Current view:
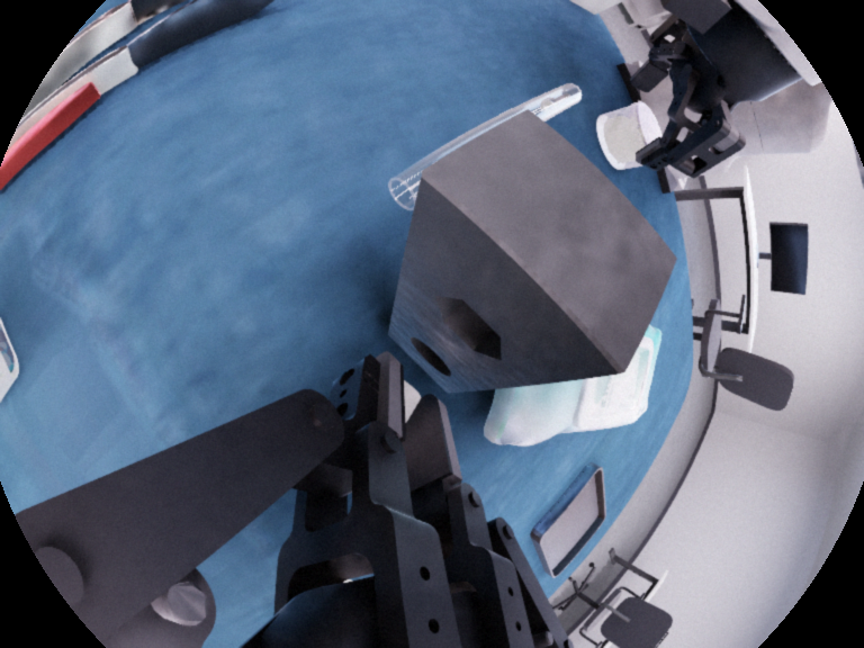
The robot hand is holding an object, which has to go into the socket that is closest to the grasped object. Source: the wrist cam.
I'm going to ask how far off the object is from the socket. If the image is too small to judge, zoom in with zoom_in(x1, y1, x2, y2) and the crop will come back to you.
zoom_in(340, 310, 460, 430)
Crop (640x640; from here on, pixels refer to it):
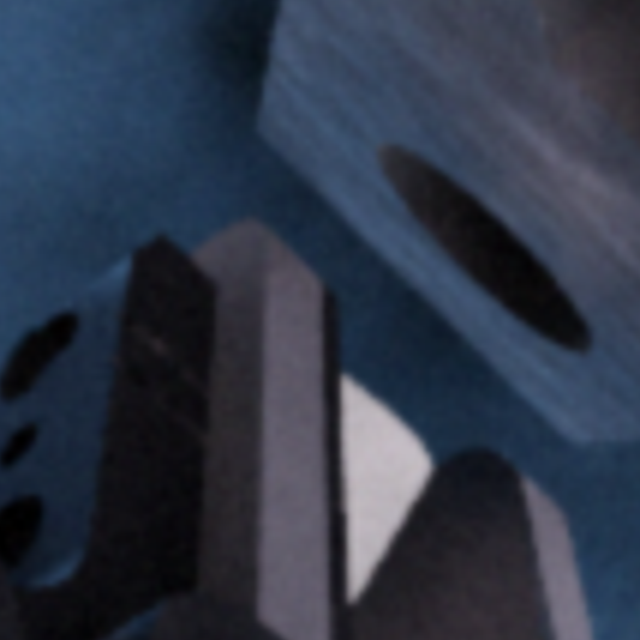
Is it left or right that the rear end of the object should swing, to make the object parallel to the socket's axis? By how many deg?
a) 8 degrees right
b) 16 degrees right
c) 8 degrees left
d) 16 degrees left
c
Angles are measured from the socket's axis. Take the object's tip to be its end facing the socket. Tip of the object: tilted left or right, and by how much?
Left by 8°
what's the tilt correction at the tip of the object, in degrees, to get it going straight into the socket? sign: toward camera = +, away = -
+6°
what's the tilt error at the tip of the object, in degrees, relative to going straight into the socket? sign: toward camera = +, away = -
-6°
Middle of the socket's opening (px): (482, 250)
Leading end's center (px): (339, 399)
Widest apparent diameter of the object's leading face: 235 px
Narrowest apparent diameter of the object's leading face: 45 px
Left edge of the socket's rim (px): (377, 146)
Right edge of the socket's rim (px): (588, 353)
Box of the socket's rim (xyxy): [376, 142, 592, 353]
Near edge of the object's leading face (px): (355, 381)
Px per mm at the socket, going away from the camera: 2.9
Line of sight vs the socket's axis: 78 degrees
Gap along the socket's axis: 15.2 mm
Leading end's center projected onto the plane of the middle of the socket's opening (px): (492, 241)
